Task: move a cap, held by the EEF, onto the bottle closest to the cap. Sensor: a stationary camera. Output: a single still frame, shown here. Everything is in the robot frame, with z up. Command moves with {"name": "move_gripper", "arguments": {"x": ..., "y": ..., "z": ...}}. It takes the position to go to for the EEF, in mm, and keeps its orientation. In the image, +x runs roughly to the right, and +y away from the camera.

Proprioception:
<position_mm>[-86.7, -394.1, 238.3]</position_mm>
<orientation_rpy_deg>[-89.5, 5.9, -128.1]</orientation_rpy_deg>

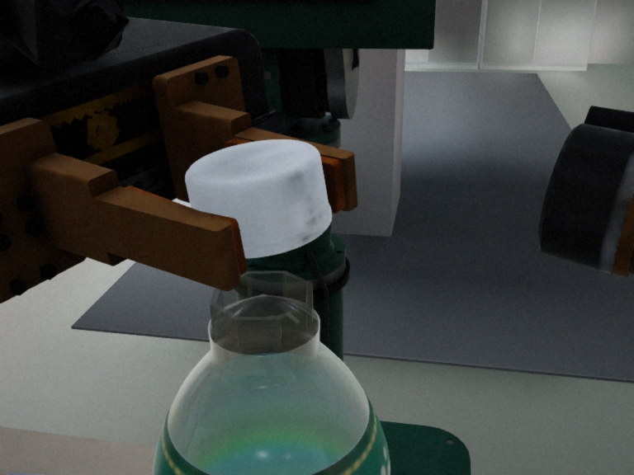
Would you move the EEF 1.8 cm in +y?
{"name": "move_gripper", "arguments": {"x": -86.7, "y": -376.1, "z": 238.3}}
